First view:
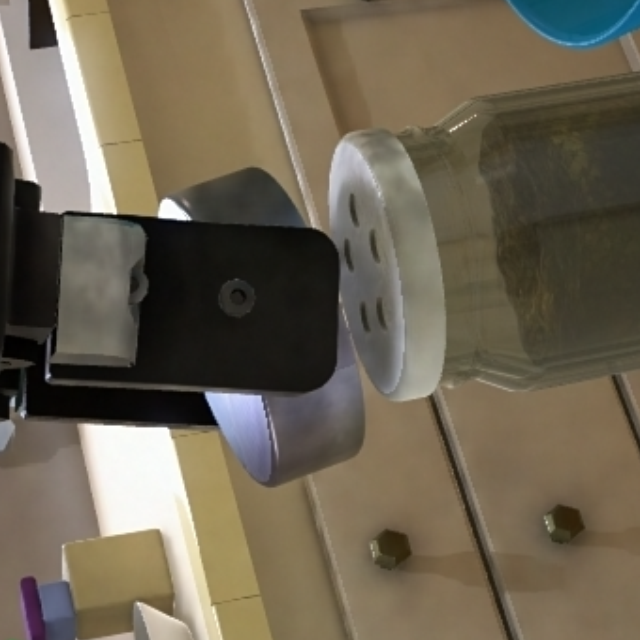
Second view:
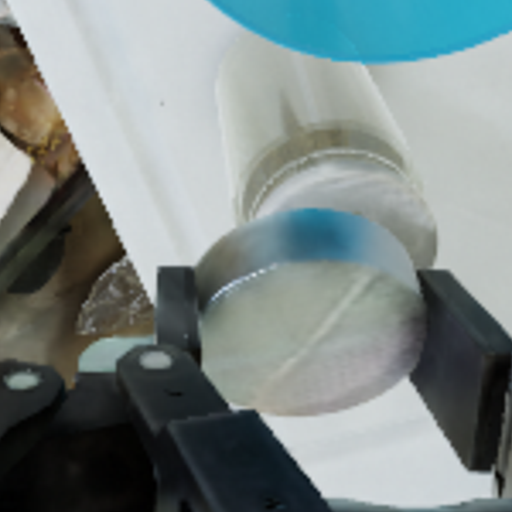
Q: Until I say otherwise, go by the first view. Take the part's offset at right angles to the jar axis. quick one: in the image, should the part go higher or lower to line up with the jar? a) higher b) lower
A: a
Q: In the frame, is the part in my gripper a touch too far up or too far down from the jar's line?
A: down
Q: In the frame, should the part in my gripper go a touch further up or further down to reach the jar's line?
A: up
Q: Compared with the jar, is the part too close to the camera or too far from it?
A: Too far
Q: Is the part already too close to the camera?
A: No
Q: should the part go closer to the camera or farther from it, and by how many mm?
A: closer to the camera, 9.5 mm
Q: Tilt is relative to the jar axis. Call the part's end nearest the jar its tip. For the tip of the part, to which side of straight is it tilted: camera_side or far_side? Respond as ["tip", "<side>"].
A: ["tip", "far_side"]
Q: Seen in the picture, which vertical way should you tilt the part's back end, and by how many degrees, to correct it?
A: Up, 9°
